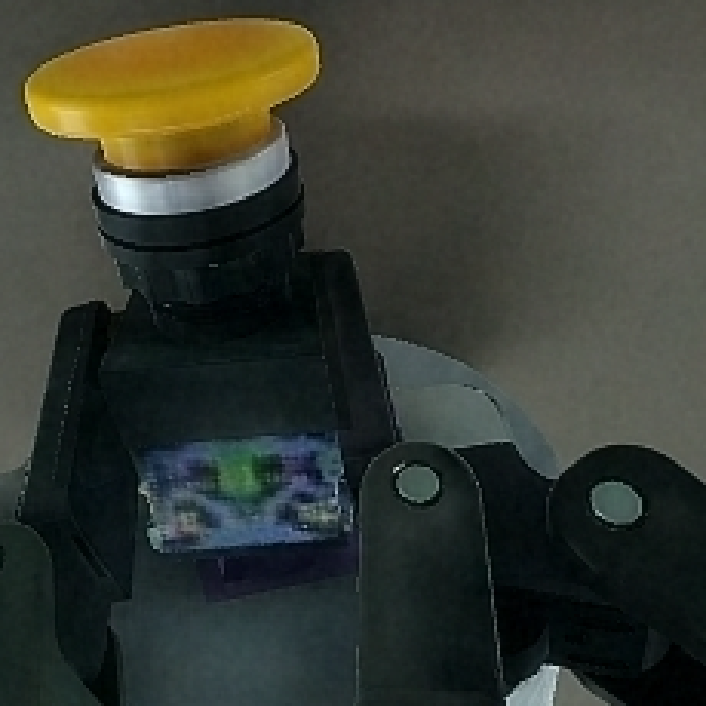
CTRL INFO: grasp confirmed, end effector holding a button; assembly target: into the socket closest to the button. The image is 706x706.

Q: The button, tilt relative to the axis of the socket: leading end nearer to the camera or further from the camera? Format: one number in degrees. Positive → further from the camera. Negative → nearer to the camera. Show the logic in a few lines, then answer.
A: If it were straight, the button would be seen about 40° from end-on
It's seen about 45° from end-on
Its tail end leans 45 - 40 = 5° further from the camera, so its leading end points nearer to the camera
Answer: -5
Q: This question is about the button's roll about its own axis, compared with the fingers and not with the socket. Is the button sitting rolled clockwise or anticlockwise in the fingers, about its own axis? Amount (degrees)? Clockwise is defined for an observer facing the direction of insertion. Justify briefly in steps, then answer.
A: Across its leading end, its midline runs from (164, 497) to (359, 481)
Square in the fingers, that would run from (163, 502) to (358, 476)
So it's rolled about 4° clockwise
Answer: Clockwise, 4 degrees
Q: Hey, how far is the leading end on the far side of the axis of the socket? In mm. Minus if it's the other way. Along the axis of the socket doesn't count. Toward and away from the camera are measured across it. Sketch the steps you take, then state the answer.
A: Leading end at (260, 489), socket at (310, 489)
Gap along the axis ≈ 6.9 mm
Pushed straight in, it lands at (265, 514)
Its miss has a component of 16.8 px nearer to the camera
Scale that way ≈ 4.5 px/mm
Offset = 16.8 / 4.5 = 3.7 mm
Answer: -3.7
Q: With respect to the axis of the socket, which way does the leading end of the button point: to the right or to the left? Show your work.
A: Leading end at (260, 489)
50 mm back along its center line: (208, 237)
If it were straight, that would be at (219, 252)
The difference has a component of 9.2 px to the left
At about 7.05 px/mm, that's 9.2 / 7.05 = 1.3 mm
Its tail end leans asin(1.3 / 50) = 1° that way, so its leading end points to the right
Answer: Right
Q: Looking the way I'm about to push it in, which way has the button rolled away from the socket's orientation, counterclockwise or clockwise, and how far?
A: Clockwise, 10°.
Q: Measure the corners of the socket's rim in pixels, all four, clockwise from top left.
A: (201, 447), (390, 411), (439, 539), (212, 586)
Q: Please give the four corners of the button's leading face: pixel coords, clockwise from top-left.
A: (177, 442), (355, 427), (363, 547), (148, 563)
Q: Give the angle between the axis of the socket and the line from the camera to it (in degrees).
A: 39 degrees
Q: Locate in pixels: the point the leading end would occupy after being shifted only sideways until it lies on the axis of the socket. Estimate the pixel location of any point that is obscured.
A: (307, 464)
